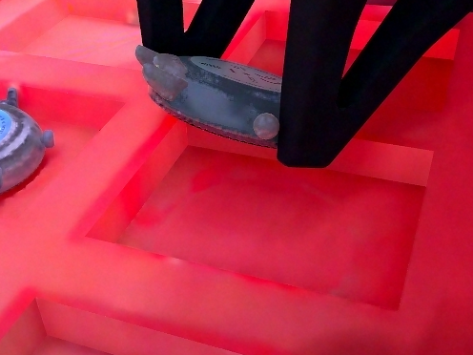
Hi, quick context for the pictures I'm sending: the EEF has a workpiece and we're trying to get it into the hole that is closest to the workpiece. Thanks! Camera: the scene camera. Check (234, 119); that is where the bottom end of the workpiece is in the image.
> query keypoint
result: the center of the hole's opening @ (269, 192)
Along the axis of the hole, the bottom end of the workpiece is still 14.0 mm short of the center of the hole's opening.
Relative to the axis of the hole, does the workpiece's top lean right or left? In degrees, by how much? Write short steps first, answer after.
Leading end at (234, 119)
10 mm back along its center line: (246, 78)
If it were straight, that would be at (232, 82)
The difference has a component of 13.2 px right
At about 4.38 px/mm, that's 13.2 / 4.38 = 3.0 mm
Its top leans asin(3.0 / 10) = 17° that way, so its leading end points left
Answer: 17° right
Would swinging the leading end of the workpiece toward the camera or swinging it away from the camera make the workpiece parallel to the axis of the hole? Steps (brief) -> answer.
If it were straight, the workpiece would be seen about 58° from end-on
It's seen about 77° from end-on
Its top leans 77 - 58 = 19° away from the camera, so its leading end points toward the camera
Answer: Away
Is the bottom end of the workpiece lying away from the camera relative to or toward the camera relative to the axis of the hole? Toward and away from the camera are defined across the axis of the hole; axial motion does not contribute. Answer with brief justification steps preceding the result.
Leading end at (234, 119), hole at (269, 192)
Gap along the axis ≈ 14.0 mm
Pushed straight in, it lands at (236, 167)
Its miss has a component of 25.3 px away from the camera
Scale that way ≈ 2.52 px/mm
Offset = 25.3 / 2.52 = 10.0 mm
Answer: Away
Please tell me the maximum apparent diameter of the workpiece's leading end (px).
182
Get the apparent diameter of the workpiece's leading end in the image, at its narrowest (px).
41
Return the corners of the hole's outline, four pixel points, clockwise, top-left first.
(183, 110), (434, 151), (400, 314), (83, 238)
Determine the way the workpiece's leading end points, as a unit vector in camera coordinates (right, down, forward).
[-0.26, 0.92, 0.29]
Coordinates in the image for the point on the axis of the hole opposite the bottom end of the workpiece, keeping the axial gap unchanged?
(269, 142)
